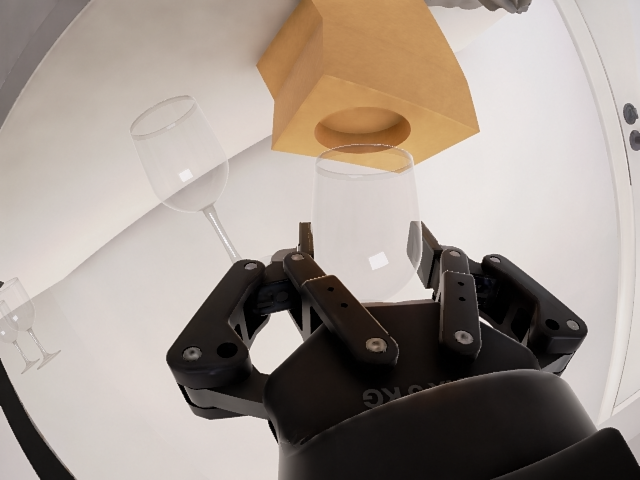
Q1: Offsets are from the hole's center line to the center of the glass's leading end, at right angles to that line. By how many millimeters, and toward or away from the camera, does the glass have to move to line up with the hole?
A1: 6 mm away from the camera.

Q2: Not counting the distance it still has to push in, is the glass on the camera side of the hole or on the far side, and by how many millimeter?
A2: On the camera side, 6 mm.

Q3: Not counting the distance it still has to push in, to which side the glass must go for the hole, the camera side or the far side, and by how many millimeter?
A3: To the far side, 6 mm.

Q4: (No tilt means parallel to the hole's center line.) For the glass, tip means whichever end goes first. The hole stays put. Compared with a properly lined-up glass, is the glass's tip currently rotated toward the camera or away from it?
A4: The tip is rotated 6° toward the camera.

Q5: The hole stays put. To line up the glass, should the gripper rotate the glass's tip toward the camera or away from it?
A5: Rotate the tip 6° away from the camera.
